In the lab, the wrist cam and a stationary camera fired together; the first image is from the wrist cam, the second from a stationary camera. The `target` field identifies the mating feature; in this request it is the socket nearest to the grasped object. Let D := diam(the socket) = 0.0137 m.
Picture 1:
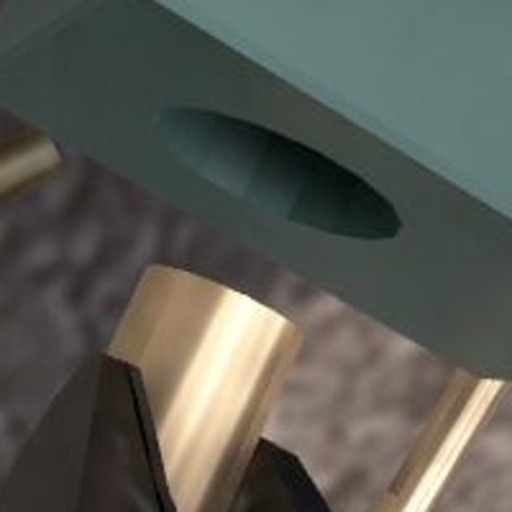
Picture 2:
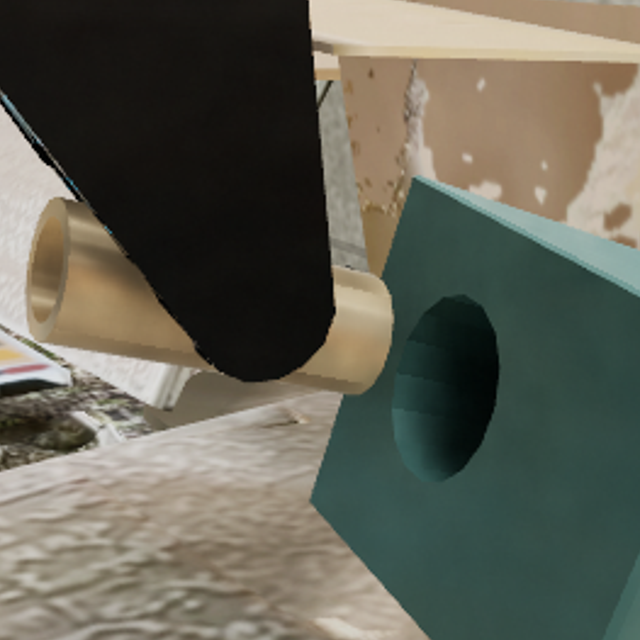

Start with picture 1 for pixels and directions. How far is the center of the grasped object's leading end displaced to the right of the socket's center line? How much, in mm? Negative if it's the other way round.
0.4
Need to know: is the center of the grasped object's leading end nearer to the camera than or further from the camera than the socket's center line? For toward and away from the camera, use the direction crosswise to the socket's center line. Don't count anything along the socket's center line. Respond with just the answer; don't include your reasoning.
Nearer
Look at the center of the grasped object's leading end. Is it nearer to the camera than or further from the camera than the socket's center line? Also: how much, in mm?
2.5 mm nearer
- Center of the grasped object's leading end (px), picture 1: (224, 303)
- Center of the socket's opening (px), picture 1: (274, 176)
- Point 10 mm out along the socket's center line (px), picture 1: (192, 352)
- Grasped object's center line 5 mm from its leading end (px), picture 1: (182, 397)
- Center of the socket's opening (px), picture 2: (442, 388)
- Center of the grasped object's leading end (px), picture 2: (360, 335)
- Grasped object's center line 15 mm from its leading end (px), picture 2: (144, 290)
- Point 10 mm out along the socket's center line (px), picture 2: (320, 364)
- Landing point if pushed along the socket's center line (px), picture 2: (450, 355)
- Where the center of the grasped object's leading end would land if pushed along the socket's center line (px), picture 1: (288, 167)
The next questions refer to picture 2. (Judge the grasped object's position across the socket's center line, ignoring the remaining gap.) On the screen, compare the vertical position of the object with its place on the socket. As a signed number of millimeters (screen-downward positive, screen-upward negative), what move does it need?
+2.5 mm
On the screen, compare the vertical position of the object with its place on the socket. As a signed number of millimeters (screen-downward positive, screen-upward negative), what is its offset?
-2.5 mm
